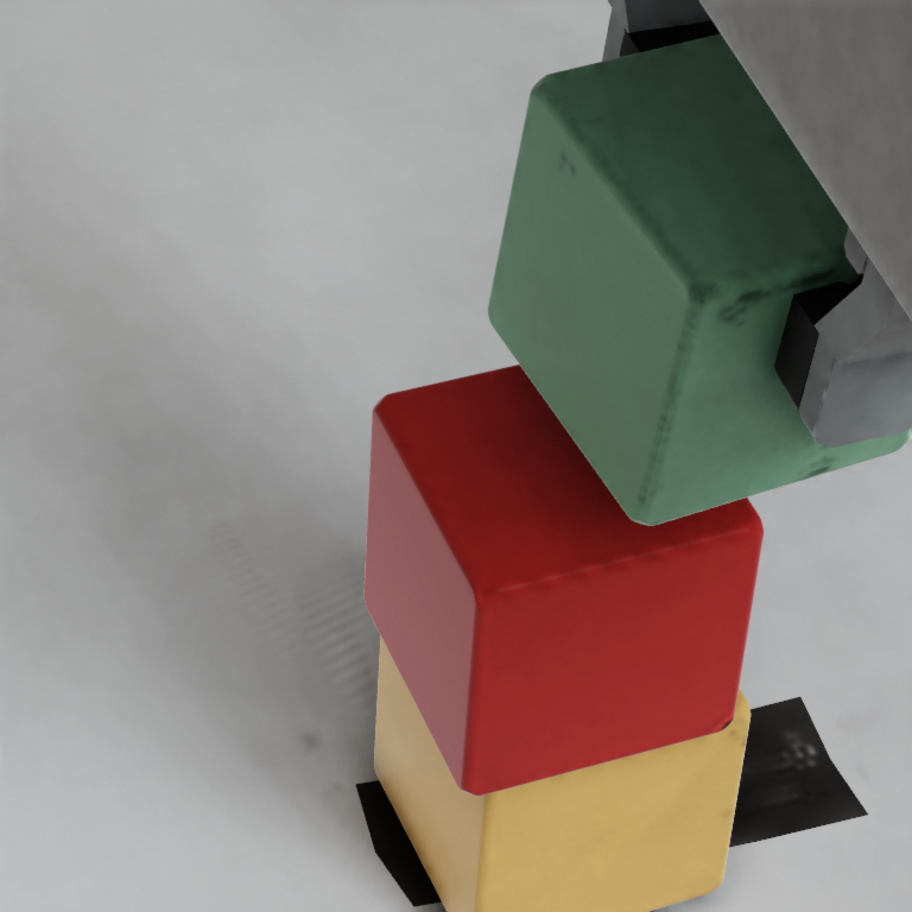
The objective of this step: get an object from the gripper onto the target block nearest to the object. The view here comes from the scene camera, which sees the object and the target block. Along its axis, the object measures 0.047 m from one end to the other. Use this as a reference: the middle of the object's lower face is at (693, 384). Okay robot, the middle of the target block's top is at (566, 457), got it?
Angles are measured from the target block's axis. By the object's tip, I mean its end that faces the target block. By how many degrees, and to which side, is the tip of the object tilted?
5° to the left

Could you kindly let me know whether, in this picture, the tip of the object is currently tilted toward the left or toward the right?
The tip is tilted toward the left.

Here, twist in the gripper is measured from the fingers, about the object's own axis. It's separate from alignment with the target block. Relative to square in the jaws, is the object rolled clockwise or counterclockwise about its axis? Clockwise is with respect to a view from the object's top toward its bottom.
Counterclockwise

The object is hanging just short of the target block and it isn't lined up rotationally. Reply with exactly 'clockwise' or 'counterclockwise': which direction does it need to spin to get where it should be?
clockwise

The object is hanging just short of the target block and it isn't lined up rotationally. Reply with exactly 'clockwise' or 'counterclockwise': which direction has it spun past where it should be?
counterclockwise

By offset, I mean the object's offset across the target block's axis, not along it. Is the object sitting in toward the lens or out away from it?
in
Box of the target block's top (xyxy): [368, 330, 770, 596]
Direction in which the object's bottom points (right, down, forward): [-0.14, 0.69, 0.71]
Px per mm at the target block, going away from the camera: 4.5
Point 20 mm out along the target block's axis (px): (576, 360)
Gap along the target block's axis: 20.1 mm
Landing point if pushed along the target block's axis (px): (680, 482)
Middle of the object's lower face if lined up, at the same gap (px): (576, 359)
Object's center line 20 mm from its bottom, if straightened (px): (707, 282)
